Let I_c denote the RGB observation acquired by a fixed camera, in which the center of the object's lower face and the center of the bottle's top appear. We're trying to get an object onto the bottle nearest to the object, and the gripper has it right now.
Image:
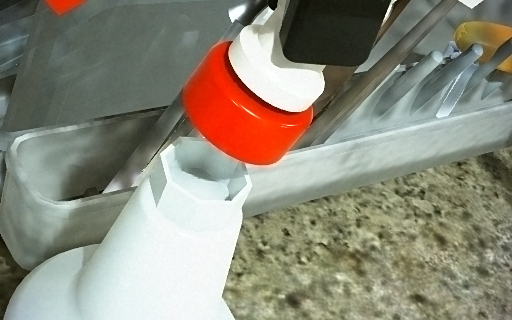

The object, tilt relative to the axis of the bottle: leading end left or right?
Left

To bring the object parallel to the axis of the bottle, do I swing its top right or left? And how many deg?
Left, 11°

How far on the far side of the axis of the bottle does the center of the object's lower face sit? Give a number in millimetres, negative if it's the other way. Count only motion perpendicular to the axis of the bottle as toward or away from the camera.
1

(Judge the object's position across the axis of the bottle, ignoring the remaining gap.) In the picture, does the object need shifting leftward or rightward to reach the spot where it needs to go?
It needs shifting leftward.

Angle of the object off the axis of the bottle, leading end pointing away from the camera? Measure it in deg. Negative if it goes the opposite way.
-5

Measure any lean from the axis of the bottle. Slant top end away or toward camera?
toward
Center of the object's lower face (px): [235, 118]
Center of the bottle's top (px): [206, 169]
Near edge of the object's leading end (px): [222, 151]
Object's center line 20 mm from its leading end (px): [275, 67]
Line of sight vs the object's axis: 57°
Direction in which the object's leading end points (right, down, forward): [-0.53, 0.64, 0.56]
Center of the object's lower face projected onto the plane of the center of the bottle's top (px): [212, 169]
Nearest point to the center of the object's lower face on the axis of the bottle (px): [229, 119]
